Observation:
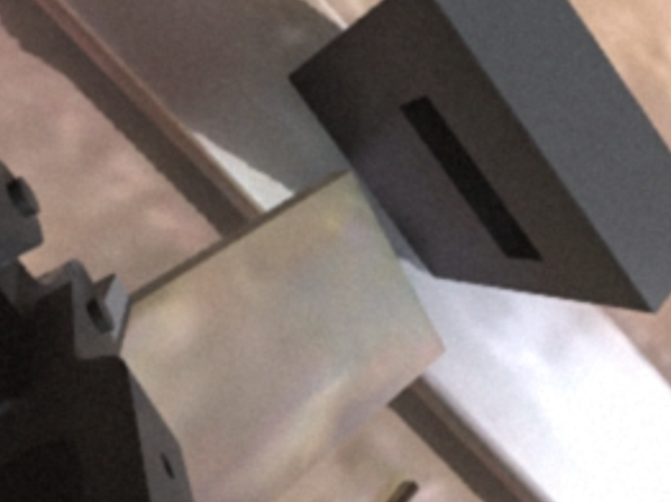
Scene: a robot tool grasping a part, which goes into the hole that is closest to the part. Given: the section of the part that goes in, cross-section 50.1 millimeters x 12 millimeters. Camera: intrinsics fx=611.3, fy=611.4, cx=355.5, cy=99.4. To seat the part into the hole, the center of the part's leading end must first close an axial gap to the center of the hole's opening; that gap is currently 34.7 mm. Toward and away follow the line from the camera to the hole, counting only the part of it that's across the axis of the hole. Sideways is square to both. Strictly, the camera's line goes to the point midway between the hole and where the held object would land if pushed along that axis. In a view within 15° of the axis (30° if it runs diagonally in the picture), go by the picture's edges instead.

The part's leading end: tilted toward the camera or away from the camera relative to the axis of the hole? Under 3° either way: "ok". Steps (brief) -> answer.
If it were straight, the part would be seen about 73° from end-on
It's seen about 67° from end-on
Its tail end leans 73 - 67 = 6° toward the camera, so its leading end points away from the camera
So: away

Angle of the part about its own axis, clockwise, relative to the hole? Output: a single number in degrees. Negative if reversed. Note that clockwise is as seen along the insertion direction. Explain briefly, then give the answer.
Across its leading end, its midline runs from (340, 170) to (433, 346)
Matched to the hole, that would run from (338, 171) to (436, 347)
So it's rolled about 3° clockwise
So: +3

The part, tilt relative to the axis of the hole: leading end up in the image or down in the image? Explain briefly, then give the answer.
Leading end at (387, 259)
50 mm back along its center line: (208, 394)
If it were straight, that would be at (223, 416)
The difference has a component of 25.7 px up in the image
At about 4.88 px/mm, that's 25.7 / 4.88 = 5.3 mm
Its tail end leans asin(5.3 / 50) = 6° that way, so its leading end points down in the image
So: down

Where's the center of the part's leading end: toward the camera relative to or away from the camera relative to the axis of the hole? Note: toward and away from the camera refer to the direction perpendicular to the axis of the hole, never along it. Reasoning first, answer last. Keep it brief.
Leading end at (387, 259), hole at (468, 181)
Gap along the axis ≈ 34.7 mm
Pushed straight in, it lands at (477, 174)
Its miss has a component of 11.2 px toward the camera
Scale that way ≈ 1.69 px/mm
Offset = 11.2 / 1.69 = 6.6 mm
So: toward

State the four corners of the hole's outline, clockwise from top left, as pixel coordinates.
(398, 106), (426, 95), (544, 260), (506, 257)

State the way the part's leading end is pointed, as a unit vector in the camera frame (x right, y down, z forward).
[0.77, -0.43, 0.47]

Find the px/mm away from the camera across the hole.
1.6
